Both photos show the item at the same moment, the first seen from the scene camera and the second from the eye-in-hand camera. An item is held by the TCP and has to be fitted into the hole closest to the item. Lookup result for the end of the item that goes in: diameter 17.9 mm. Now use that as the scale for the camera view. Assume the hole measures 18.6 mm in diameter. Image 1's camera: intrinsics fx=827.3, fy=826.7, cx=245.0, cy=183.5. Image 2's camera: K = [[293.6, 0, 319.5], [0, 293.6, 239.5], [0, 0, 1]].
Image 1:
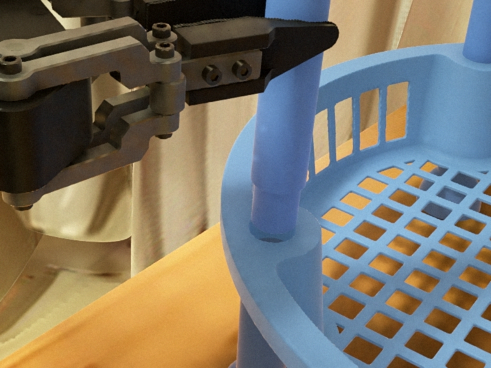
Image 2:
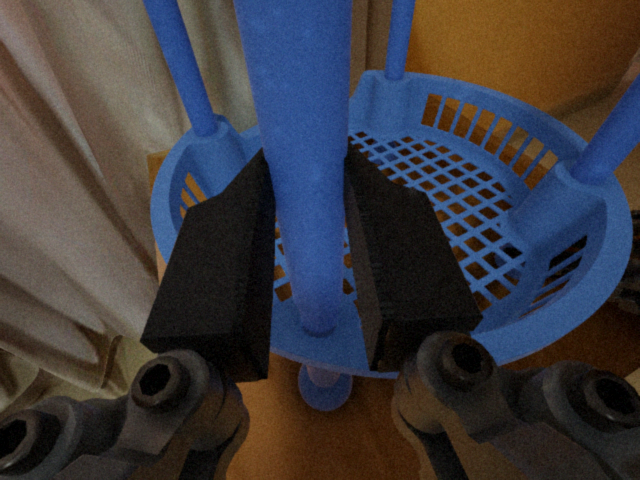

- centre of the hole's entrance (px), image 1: (272, 227)
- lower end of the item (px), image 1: (273, 221)
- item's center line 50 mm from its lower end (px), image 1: (286, 109)
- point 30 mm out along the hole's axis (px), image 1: (277, 163)
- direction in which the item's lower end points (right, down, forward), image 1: [-0.07, 0.83, 0.55]
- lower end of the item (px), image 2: (319, 315)
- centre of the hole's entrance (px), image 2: (319, 319)
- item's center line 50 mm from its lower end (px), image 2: (313, 247)
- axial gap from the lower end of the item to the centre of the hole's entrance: 3.1 mm
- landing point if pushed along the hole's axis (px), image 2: (319, 318)
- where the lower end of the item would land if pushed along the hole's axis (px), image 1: (273, 228)
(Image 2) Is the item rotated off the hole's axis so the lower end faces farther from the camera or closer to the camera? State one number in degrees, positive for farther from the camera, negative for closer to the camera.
-1
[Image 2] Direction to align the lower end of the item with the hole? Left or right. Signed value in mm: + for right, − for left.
-0.3
